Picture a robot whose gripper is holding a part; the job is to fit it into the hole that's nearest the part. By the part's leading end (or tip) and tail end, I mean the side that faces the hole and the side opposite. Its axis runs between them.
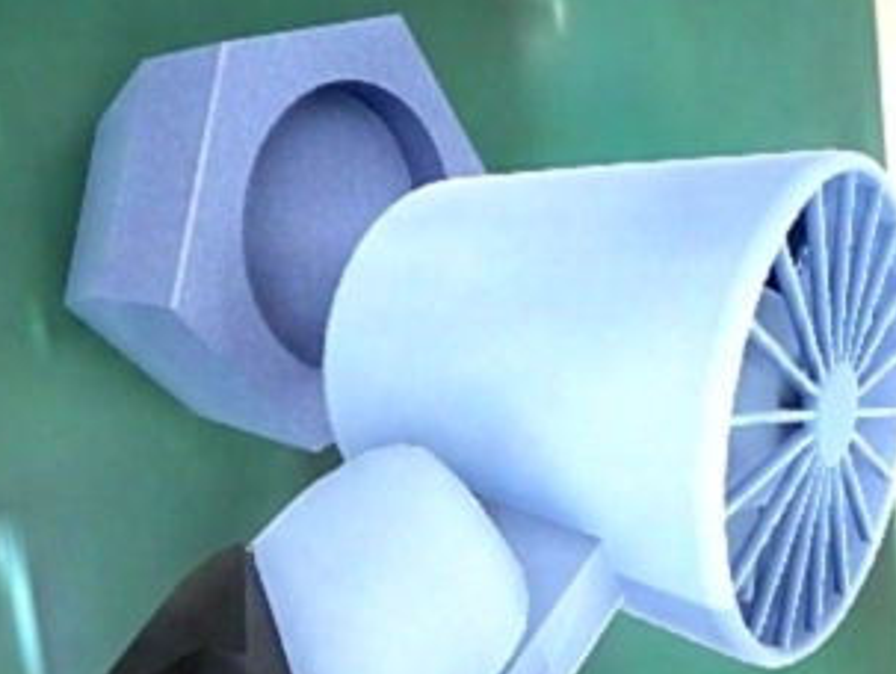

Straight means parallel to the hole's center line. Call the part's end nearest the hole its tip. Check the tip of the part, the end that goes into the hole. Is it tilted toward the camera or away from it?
Away from it
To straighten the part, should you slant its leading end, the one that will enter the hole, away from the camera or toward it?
toward
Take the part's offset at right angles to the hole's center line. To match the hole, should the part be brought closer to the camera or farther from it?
Farther
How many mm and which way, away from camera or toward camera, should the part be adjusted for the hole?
13.5 mm away from the camera.
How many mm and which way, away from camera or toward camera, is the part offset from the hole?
13.5 mm toward the camera.
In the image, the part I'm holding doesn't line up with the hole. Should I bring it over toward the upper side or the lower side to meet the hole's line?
upper
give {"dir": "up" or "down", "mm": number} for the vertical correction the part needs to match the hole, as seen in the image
{"dir": "up", "mm": 18.7}
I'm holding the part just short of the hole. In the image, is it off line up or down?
down
